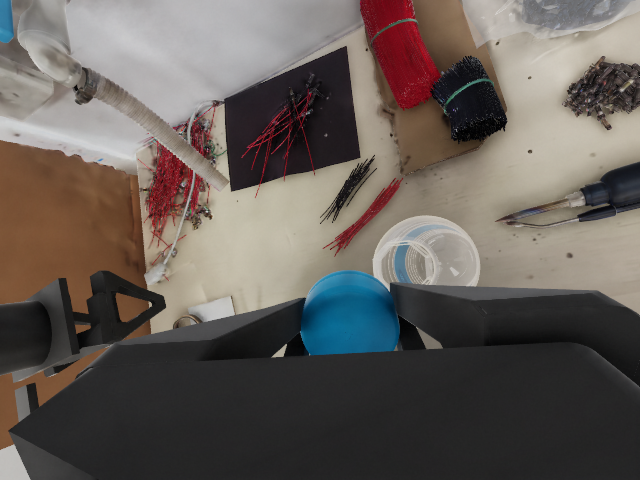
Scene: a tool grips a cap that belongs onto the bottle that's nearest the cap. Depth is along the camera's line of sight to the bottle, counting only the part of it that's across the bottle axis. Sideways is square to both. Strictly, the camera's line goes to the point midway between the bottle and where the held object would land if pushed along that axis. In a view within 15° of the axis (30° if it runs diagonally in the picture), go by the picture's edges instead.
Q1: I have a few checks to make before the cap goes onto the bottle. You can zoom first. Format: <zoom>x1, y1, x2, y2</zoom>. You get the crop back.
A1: <zoom>250, 210, 440, 400</zoom>
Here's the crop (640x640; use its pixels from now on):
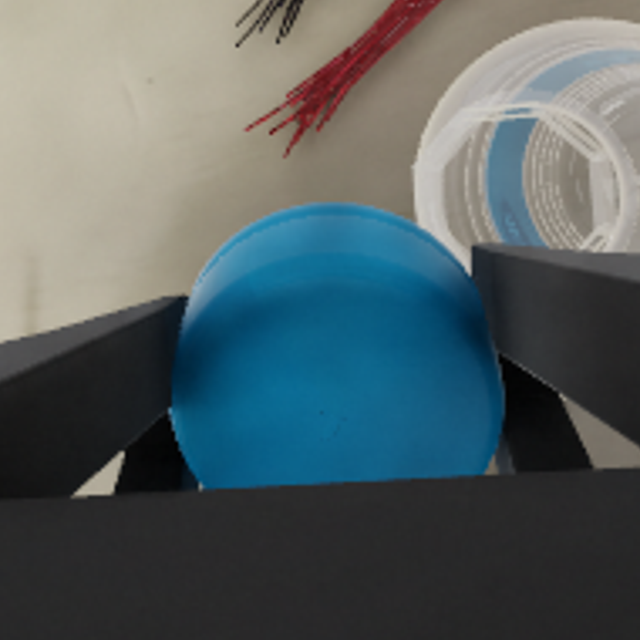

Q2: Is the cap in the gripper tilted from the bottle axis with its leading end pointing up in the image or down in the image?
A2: Up

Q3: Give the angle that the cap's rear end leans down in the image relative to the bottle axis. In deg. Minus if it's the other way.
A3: +25

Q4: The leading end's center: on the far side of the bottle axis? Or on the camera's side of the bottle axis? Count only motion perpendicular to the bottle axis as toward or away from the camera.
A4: Far side

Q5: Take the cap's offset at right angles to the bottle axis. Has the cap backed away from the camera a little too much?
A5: Yes

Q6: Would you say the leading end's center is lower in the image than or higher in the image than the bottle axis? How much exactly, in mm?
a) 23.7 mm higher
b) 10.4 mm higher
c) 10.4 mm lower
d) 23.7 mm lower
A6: c

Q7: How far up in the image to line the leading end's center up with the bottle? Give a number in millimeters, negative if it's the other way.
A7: +10.4

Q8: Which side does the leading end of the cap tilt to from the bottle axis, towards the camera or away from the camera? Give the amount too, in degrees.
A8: 14 degrees away

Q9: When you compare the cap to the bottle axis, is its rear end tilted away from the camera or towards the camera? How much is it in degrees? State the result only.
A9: 14 degrees towards
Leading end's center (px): x=334, y=342
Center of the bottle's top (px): x=505, y=198
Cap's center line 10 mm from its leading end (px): x=334, y=392
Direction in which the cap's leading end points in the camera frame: [0.08, -0.27, 0.96]
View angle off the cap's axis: 28 degrees
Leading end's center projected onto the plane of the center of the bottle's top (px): x=433, y=300
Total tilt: 28 degrees
